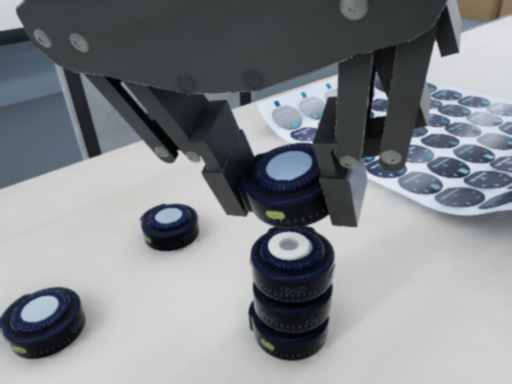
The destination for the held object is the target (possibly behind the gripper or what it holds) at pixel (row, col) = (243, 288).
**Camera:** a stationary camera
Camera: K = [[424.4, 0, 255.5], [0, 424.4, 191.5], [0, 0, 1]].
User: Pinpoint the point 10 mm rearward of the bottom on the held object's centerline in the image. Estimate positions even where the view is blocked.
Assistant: (287, 170)

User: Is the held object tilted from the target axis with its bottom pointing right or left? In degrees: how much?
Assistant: 11 degrees right

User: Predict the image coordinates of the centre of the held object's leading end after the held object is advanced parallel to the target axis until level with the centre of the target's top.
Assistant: (294, 246)

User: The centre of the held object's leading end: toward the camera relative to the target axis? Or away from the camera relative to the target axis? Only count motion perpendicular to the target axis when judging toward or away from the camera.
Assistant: toward

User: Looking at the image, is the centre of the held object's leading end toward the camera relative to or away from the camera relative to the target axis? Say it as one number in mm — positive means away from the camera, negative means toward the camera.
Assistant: -1.4

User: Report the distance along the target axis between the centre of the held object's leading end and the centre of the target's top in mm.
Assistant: 20.4 mm

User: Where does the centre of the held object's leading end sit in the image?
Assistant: (293, 195)

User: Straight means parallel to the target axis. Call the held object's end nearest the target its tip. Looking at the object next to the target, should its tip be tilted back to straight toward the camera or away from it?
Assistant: Its tip should be tilted back toward the camera.

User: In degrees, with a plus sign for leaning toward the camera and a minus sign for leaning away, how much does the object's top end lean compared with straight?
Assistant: +9°

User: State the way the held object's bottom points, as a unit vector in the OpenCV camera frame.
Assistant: [0.25, 0.75, 0.62]

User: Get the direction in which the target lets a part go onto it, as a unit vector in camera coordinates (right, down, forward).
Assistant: [0.06, 0.85, 0.52]
